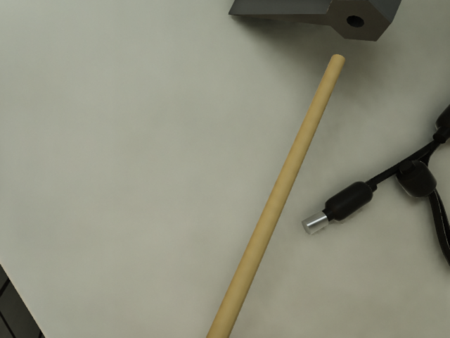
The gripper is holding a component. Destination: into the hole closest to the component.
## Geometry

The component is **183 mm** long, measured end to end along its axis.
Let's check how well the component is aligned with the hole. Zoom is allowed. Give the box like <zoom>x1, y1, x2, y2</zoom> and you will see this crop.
<zoom>260, 0, 440, 180</zoom>
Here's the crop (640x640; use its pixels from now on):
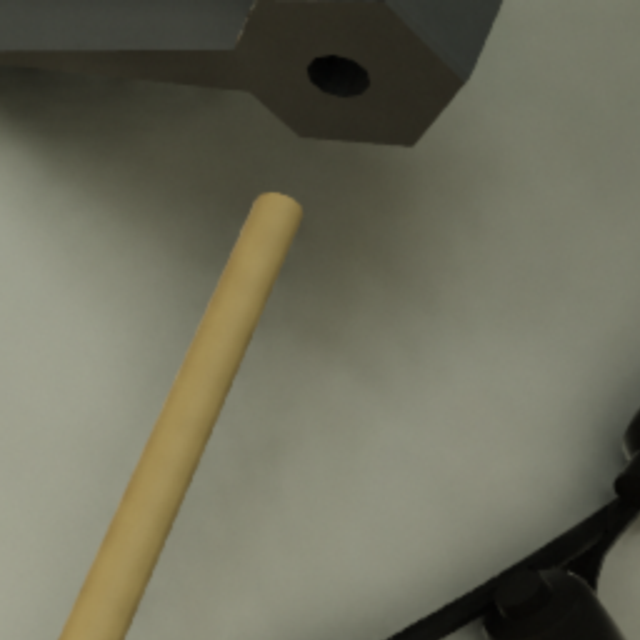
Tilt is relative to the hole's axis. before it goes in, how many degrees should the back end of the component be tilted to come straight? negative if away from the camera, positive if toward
-5°
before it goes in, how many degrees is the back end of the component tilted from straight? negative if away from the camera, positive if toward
+5°
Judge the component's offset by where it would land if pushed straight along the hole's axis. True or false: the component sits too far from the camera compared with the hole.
True
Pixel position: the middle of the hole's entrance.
[338, 76]
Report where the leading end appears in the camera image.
[278, 208]
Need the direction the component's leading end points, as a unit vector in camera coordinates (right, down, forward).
[0.42, -0.88, 0.20]
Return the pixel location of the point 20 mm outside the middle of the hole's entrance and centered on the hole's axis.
[248, 279]
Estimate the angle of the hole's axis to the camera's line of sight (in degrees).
56°
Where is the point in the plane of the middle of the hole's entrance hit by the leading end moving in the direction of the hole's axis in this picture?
[325, 101]
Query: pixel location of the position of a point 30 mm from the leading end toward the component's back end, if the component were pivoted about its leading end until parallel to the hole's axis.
[144, 513]
